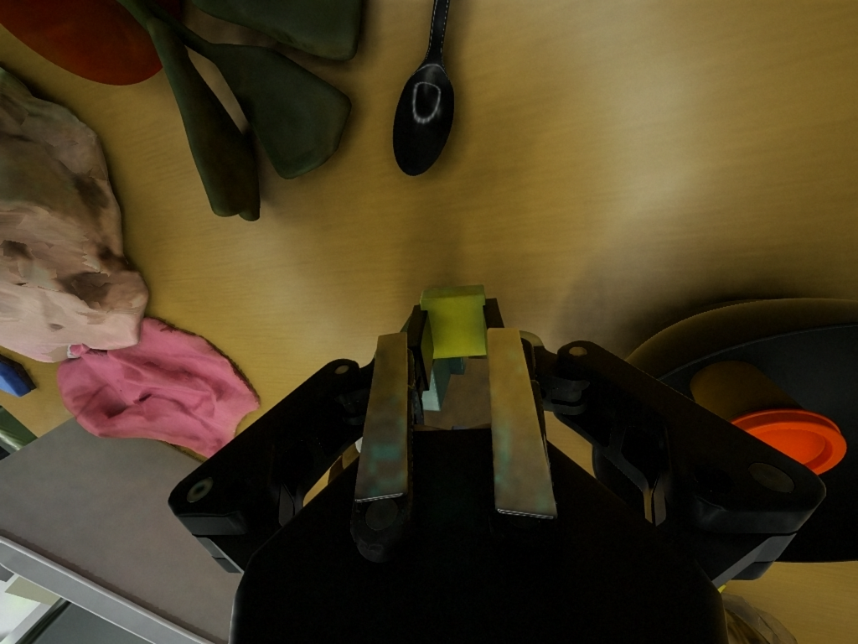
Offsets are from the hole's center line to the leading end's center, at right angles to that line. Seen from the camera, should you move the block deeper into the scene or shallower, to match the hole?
Shallower
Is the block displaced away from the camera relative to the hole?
Yes
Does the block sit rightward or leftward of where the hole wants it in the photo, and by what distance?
Leftward, 3 mm
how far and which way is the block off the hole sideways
3 mm left
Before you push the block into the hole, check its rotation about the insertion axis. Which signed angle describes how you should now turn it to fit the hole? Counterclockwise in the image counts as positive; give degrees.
-11°
